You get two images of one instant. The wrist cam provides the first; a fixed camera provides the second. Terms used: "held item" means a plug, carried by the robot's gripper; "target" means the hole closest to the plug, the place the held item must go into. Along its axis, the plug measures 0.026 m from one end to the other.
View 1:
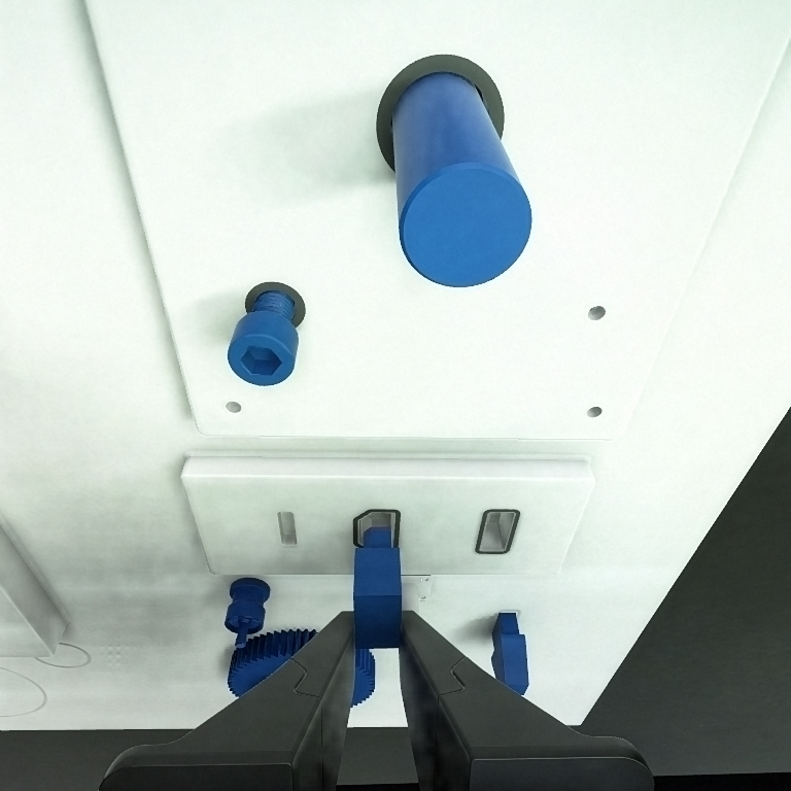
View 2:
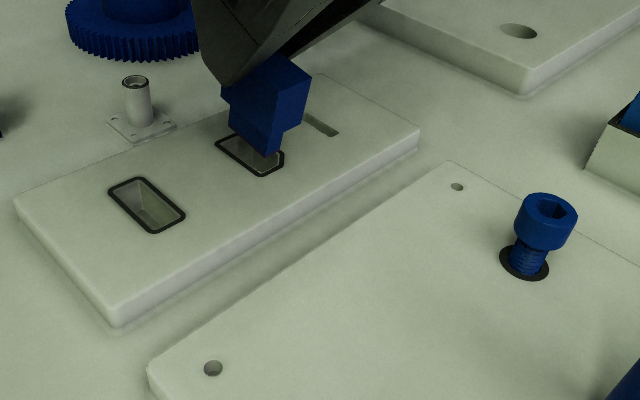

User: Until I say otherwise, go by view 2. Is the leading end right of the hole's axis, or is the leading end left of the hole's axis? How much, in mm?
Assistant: Right, 1.1 mm
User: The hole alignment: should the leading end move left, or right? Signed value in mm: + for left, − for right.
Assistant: 1.1
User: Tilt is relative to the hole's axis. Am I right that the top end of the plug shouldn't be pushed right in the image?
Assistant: Yes
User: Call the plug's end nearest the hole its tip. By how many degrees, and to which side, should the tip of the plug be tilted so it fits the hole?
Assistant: 6° to the right
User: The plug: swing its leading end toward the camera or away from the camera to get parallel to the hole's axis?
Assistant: Toward
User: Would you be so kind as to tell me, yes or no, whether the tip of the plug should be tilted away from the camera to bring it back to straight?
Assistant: No
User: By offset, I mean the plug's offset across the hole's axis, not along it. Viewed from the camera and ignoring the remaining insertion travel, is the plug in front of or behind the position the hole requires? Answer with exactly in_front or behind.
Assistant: in_front
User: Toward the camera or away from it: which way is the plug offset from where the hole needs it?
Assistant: Toward
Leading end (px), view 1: [377, 547]
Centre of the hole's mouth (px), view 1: [377, 532]
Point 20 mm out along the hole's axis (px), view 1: [377, 592]
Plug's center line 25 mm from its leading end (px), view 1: [377, 619]
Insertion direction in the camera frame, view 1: [-0.02, -0.66, 0.75]
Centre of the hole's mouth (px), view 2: [252, 151]
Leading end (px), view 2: [255, 136]
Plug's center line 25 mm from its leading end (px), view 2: [267, 66]
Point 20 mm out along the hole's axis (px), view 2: [252, 94]
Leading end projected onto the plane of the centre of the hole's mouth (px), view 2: [255, 154]
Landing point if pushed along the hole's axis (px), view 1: [377, 529]
